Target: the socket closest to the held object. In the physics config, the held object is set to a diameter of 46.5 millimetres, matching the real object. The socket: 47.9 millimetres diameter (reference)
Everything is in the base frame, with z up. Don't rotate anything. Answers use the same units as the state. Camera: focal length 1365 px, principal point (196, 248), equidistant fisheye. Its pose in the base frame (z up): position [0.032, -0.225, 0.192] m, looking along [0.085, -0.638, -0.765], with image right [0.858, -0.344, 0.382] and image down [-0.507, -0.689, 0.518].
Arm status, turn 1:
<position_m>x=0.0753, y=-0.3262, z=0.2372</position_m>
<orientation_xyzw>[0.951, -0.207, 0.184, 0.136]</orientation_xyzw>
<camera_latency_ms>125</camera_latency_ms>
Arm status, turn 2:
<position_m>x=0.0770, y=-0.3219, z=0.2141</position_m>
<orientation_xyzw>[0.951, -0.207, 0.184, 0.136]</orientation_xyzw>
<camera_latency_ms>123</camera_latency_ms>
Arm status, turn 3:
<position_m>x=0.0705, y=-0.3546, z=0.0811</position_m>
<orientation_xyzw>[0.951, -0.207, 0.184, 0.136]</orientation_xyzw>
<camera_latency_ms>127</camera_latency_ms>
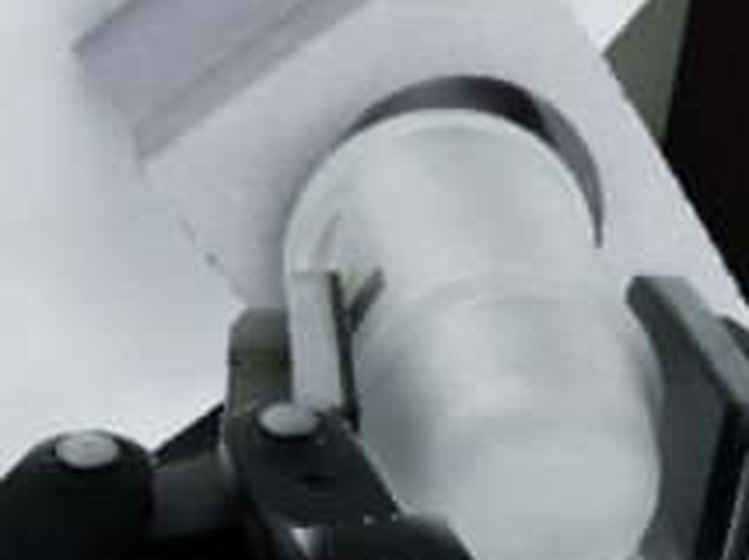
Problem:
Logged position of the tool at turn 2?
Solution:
x=0.0770, y=-0.3219, z=0.2141

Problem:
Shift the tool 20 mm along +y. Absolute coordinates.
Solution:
x=0.0705, y=-0.3346, z=0.0811

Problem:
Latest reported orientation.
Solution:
[0.951, -0.207, 0.184, 0.136]
